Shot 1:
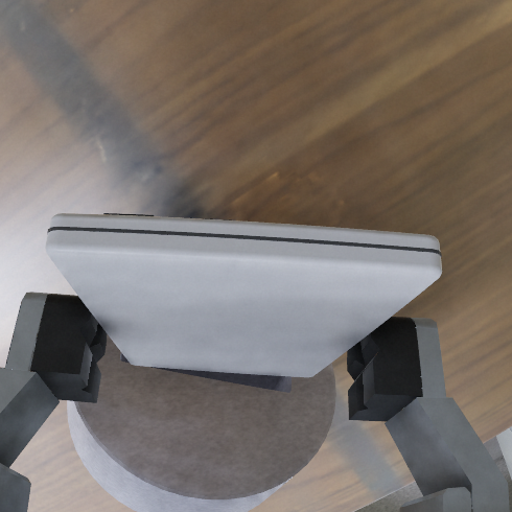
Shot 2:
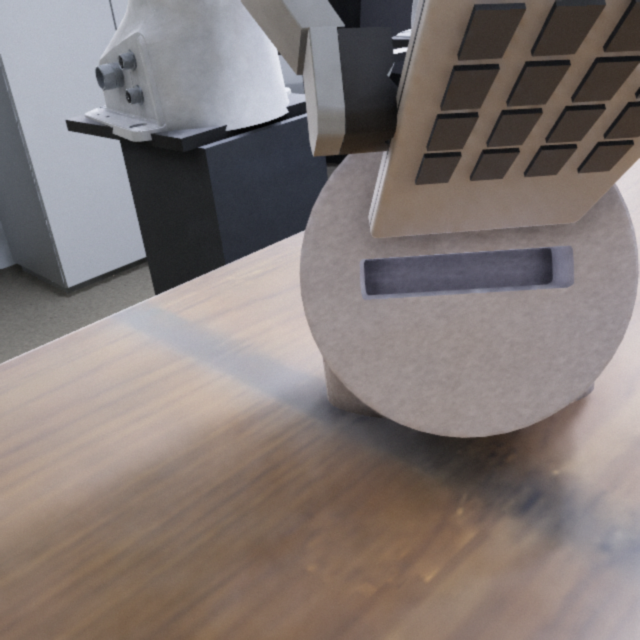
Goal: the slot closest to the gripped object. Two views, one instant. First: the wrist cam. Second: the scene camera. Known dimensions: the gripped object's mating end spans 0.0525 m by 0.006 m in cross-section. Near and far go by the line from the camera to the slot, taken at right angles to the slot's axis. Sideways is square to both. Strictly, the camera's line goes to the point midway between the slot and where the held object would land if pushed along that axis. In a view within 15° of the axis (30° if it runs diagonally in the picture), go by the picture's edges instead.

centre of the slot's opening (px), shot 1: (208, 363)
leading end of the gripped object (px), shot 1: (220, 362)
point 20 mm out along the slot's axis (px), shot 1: (224, 330)
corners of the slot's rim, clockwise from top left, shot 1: (125, 331), (291, 364), (291, 393), (119, 360)
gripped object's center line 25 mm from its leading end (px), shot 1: (226, 341)
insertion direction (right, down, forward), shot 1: [-0.20, 0.62, 0.76]
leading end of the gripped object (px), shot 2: (474, 221)
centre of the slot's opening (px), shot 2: (465, 273)
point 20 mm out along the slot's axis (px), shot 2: (472, 274)
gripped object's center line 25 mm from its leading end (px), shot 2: (502, 173)
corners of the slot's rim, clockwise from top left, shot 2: (358, 259), (573, 245), (574, 287), (361, 300)
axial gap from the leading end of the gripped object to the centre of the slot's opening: 22 mm
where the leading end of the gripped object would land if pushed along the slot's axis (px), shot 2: (465, 225)
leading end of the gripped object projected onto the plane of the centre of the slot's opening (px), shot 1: (203, 397)
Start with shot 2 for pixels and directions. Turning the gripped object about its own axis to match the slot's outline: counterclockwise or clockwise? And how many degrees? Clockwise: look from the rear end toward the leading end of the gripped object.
clockwise, 3°
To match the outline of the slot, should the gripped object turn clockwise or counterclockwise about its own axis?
clockwise
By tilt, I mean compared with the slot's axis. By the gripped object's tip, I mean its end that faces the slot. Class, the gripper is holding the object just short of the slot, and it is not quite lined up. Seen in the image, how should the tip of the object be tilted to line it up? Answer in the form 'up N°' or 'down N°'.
up 21°
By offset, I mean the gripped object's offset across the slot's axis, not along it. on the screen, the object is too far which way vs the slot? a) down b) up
b
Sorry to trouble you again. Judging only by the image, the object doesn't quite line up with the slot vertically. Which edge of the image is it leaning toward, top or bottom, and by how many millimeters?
Top, 13 mm
